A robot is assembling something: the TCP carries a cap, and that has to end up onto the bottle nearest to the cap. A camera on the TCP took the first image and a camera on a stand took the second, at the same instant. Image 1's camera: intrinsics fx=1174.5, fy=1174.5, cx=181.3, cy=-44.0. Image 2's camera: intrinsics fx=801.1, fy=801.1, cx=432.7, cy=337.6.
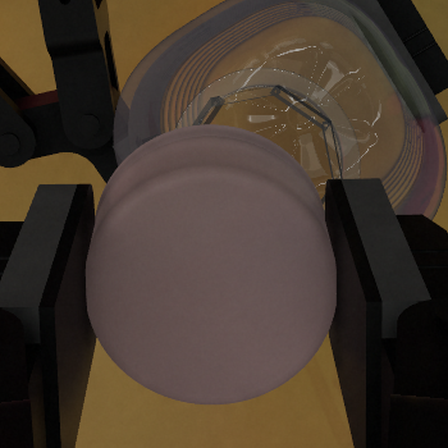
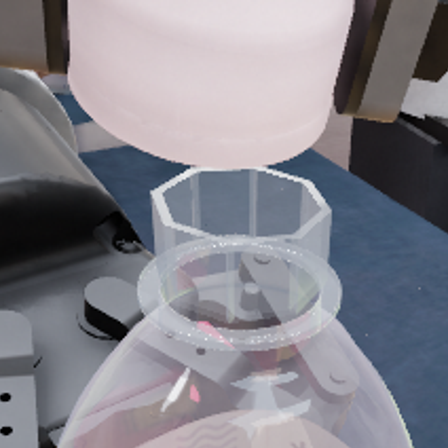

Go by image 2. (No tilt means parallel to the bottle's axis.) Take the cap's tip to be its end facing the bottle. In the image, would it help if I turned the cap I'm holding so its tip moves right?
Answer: Yes
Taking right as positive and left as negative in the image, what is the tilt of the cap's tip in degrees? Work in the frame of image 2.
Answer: -7°
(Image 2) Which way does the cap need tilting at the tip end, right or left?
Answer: Right
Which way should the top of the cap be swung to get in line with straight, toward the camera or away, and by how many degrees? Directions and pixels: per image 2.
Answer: Away from the camera, 16°
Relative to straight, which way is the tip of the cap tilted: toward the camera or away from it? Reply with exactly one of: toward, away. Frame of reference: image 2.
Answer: away
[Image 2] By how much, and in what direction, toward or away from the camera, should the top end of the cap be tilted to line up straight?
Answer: 16° away from the camera
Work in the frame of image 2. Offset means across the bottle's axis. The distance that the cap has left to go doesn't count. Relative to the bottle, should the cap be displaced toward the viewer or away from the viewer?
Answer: Away from the viewer
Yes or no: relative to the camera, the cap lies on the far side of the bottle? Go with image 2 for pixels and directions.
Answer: No
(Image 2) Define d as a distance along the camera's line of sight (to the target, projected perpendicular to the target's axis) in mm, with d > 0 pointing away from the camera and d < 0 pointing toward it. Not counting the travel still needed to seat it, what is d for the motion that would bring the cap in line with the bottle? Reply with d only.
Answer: 7.4
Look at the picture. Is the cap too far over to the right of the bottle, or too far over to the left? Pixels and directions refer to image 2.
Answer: left
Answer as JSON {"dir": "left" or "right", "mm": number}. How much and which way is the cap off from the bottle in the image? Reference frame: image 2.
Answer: {"dir": "left", "mm": 4.8}
